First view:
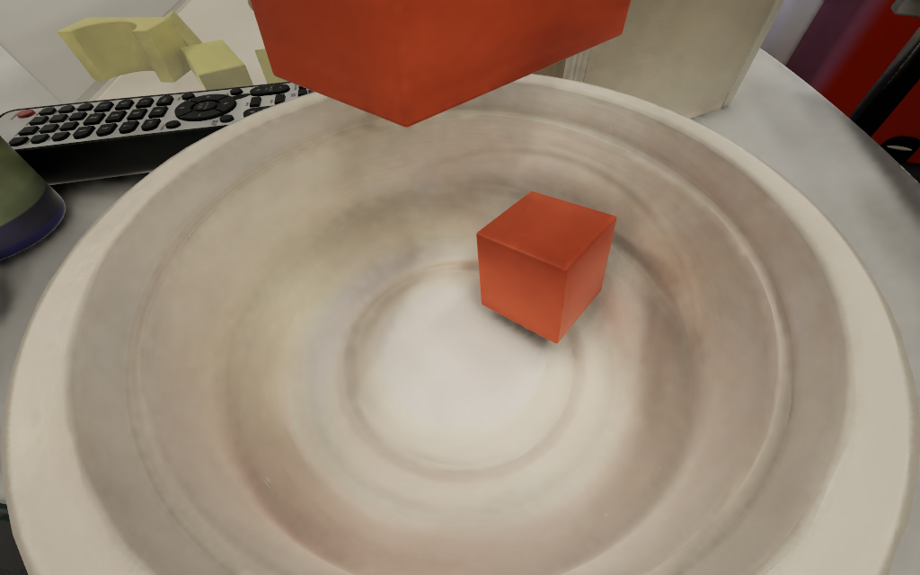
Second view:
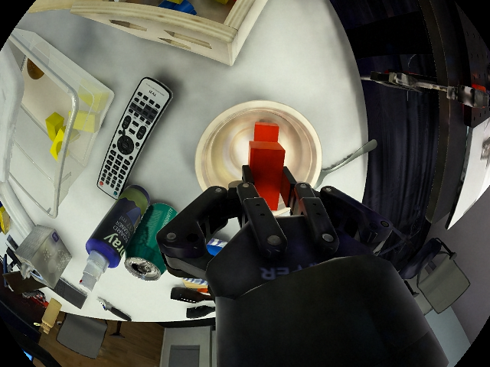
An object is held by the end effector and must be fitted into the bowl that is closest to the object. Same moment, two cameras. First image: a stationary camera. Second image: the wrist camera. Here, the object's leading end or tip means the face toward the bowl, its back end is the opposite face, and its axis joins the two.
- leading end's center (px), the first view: [471, 53]
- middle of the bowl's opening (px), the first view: [455, 215]
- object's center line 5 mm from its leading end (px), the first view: [472, 19]
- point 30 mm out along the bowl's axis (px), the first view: [451, 60]
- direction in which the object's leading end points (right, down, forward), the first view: [0.00, 0.70, 0.71]
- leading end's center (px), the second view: [261, 170]
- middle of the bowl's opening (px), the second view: [260, 167]
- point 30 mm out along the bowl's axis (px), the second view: [264, 179]
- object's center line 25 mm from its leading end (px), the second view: [264, 180]
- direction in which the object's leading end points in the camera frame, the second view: [-0.03, -0.42, 0.91]
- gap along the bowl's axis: 27.7 mm
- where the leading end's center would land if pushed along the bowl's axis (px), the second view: [258, 159]
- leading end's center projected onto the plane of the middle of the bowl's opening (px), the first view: [470, 187]
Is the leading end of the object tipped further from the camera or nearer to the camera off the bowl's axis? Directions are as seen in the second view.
further
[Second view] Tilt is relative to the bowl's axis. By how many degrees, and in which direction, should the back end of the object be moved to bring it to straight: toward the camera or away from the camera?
5°, away from the camera
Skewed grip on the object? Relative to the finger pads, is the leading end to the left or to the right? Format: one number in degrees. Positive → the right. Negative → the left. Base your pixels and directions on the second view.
+3
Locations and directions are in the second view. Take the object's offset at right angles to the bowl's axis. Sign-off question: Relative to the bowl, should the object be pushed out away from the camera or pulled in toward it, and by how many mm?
Out away from the camera, 10.4 mm
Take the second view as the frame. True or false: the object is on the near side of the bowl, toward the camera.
True
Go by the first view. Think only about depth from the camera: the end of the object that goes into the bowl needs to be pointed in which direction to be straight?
Away from the camera
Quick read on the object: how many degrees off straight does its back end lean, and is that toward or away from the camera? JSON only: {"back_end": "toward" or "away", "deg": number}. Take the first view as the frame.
{"back_end": "away", "deg": 4}
